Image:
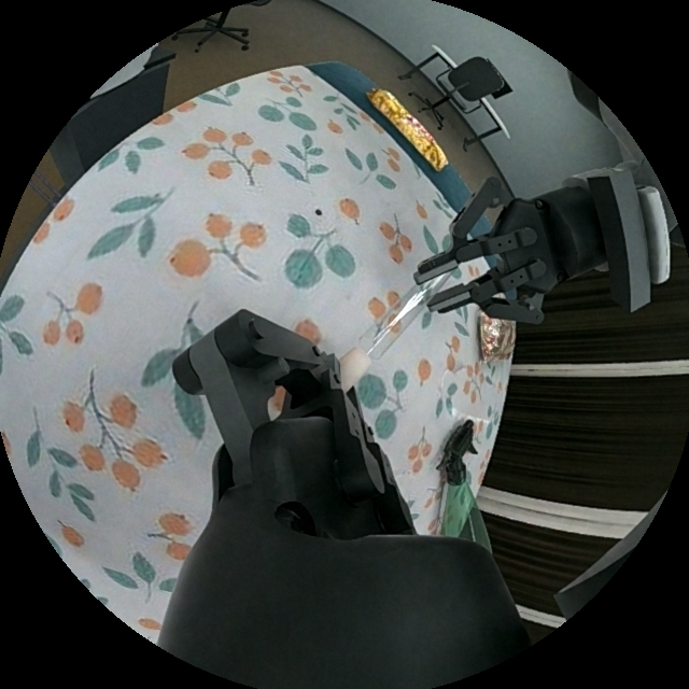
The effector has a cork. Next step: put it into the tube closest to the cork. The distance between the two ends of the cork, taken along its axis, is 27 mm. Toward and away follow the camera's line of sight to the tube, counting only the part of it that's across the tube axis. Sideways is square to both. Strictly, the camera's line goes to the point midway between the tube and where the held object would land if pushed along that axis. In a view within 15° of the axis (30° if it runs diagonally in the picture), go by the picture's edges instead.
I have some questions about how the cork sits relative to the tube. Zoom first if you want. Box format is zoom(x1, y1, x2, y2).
zoom(310, 300, 420, 410)
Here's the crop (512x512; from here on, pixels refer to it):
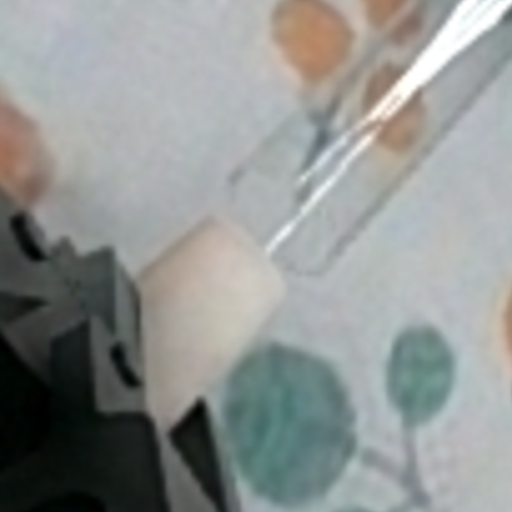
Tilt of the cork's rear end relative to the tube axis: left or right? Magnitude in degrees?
Left, 1.3 degrees
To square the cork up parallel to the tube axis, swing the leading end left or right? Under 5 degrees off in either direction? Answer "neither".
neither
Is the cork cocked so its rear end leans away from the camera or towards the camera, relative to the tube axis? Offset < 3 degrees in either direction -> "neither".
Away
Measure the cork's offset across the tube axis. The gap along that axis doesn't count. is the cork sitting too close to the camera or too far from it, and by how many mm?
too far from the camera, 3.2 mm
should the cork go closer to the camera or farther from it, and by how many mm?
closer to the camera, 3.2 mm
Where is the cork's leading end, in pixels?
x=245, y=256
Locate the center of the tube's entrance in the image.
x=277, y=222
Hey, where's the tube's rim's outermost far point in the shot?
x=255, y=244
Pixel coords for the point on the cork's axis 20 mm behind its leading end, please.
x=145, y=354
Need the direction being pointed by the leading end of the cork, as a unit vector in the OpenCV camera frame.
[0.70, -0.66, 0.28]
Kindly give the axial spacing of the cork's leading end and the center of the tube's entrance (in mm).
5.8 mm
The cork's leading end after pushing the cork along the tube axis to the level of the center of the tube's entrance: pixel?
x=270, y=231
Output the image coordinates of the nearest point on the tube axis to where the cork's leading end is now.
x=252, y=247
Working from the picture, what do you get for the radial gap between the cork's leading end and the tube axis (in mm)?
3.2 mm
